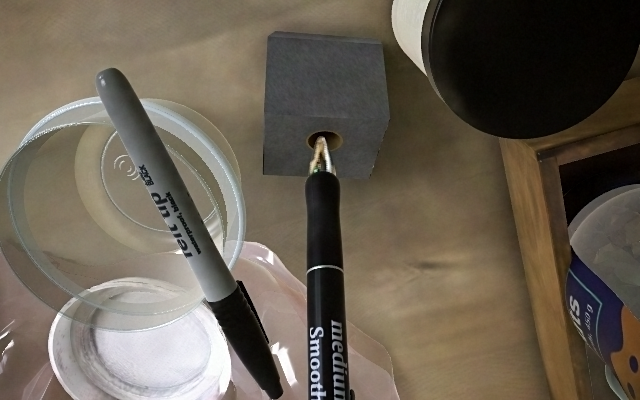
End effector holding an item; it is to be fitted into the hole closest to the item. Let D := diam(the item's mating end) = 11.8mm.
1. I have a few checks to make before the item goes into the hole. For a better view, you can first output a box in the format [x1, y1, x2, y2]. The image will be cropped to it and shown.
[200, 50, 420, 270]
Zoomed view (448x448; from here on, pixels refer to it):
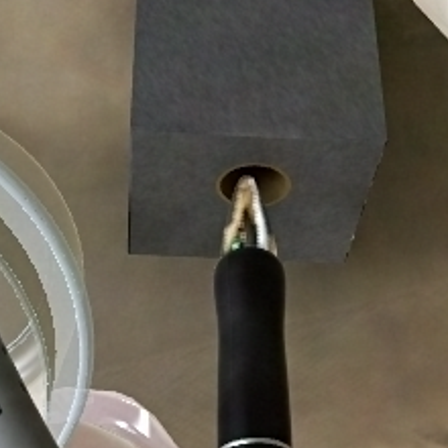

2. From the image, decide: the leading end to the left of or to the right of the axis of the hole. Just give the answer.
left

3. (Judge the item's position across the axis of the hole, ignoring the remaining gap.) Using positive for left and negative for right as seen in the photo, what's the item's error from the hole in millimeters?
+1.2 mm

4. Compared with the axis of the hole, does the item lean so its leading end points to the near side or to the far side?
far side

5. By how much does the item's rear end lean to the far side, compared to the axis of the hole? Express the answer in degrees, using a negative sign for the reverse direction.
-4

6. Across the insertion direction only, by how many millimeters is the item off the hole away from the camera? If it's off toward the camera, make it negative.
-12.9 mm

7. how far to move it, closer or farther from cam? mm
farther, 12.9 mm
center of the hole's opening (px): (253, 186)
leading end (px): (246, 180)
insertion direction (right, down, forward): [-0.02, -0.86, 0.50]
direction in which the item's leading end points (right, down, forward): [-0.02, -0.83, 0.55]
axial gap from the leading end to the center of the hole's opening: 8.2 mm
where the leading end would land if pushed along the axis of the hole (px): (245, 142)
